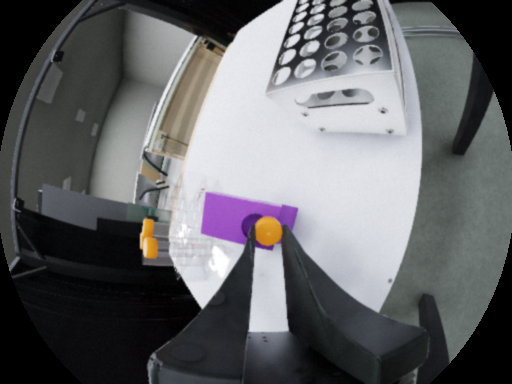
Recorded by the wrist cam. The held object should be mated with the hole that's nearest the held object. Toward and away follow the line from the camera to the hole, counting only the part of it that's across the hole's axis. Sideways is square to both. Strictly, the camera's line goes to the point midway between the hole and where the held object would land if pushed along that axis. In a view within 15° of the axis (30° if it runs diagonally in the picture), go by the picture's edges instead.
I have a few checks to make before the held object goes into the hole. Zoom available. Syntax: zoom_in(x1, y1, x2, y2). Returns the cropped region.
zoom_in(220, 170, 320, 270)
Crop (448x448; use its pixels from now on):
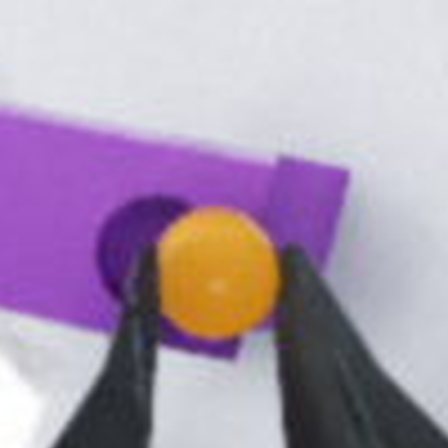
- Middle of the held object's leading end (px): (213, 263)
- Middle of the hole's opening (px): (158, 257)
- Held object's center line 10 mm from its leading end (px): (217, 282)
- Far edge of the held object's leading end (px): (186, 312)
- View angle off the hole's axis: 17°
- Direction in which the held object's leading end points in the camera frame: [0.01, -0.12, 0.99]
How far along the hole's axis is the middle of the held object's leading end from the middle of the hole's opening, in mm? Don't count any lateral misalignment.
Hard to tell at this size: roughly 0 to 15 mm. A closer look would settle it.
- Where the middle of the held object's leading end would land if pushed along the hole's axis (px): (216, 258)
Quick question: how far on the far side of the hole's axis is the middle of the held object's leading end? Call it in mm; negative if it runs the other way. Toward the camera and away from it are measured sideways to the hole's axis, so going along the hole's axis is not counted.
-5.2
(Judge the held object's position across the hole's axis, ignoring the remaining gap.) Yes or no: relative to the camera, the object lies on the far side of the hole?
No
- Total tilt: 10°
